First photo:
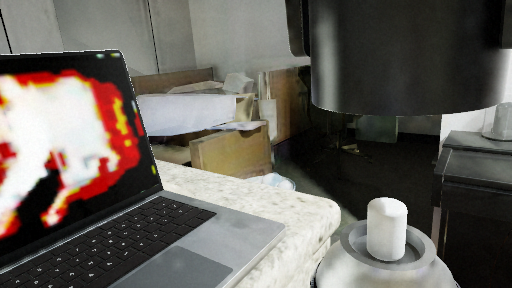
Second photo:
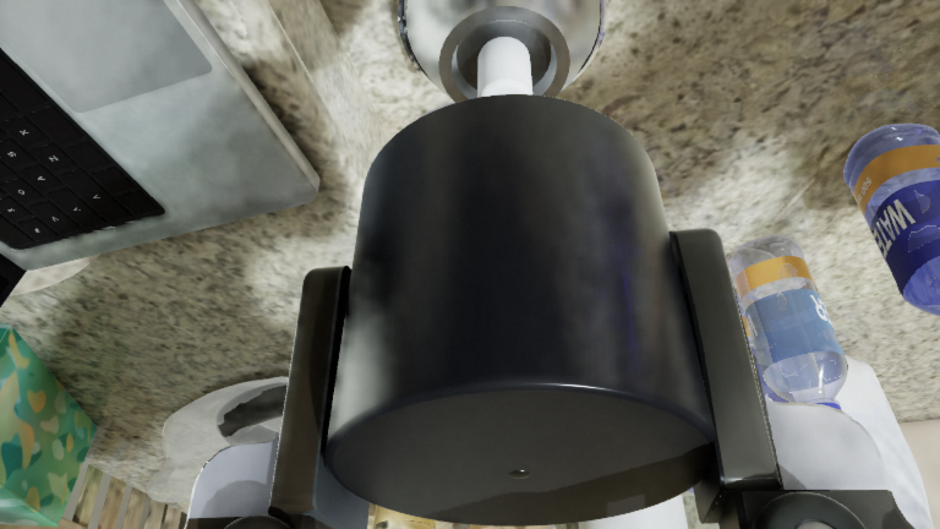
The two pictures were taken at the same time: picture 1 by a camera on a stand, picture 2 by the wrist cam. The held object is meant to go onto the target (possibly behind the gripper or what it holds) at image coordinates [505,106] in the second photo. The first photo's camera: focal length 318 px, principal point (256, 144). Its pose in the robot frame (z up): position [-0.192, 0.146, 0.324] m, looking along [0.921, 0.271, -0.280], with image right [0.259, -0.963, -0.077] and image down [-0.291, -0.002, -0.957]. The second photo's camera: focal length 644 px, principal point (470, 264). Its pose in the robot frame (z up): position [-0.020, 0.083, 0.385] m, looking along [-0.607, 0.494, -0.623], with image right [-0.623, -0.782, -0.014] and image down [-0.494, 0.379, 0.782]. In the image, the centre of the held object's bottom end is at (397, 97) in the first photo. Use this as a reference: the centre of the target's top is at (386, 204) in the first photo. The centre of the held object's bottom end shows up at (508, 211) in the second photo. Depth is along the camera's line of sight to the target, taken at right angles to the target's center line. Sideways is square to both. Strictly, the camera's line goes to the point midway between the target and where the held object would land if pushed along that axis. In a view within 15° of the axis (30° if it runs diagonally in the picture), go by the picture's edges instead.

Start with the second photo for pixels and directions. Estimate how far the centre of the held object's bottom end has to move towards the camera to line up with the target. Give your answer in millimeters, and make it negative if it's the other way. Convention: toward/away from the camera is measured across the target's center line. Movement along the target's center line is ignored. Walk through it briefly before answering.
The second photo: leading end at (508, 211), target at (505, 106)
The first photo: leading end at (397, 97), target at (386, 204)
Let g be the gap along the axis, d the offset away from the second photo's camera, and s the offset to the right in the second photo
s ≈ 0.1 mm
In the second photo it looks 18.1 mm out along the axis: 0.61 g + 0.79 d = 18.1
In the first photo it looks 32.2 mm out along the axis: 0.89 g - 0.4 d - 0.21 s = 32.2
Solving: g = 34.5 mm, d = -3.7 mm
=> -3.7
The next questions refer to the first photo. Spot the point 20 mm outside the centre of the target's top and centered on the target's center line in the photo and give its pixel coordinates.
(389, 145)
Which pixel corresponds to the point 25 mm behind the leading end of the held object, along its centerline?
(401, 8)
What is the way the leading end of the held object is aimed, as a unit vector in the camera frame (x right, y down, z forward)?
[0.09, 0.95, 0.30]
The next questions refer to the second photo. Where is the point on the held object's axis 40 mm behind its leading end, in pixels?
(516, 425)
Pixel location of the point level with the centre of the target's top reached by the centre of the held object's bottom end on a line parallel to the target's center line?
(504, 91)
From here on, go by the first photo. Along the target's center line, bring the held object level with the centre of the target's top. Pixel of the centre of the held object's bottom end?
(392, 200)
